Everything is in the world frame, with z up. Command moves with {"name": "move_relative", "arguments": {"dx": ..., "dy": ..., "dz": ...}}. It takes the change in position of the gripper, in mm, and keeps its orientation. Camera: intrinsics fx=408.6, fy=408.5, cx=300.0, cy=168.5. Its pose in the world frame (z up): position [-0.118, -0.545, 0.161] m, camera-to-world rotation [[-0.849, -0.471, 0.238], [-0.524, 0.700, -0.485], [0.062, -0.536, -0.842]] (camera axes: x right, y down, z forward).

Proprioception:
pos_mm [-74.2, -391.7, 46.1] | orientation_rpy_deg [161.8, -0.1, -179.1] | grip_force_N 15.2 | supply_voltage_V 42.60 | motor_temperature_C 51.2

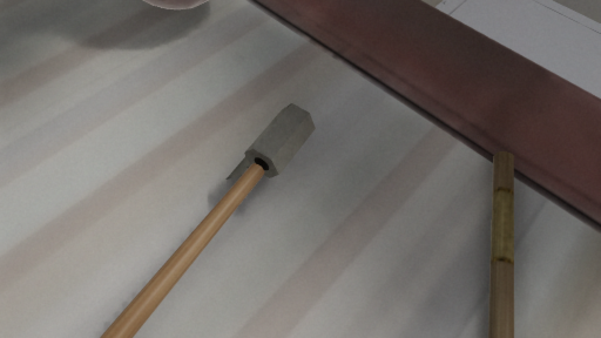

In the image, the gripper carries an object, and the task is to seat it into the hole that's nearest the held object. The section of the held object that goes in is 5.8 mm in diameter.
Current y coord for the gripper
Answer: -391.7 mm
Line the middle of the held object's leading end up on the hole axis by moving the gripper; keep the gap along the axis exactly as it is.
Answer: {"name": "move_relative", "arguments": {"dx": -0.4, "dy": 0.0, "dz": 1.5}}
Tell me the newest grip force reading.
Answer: 15.2 N
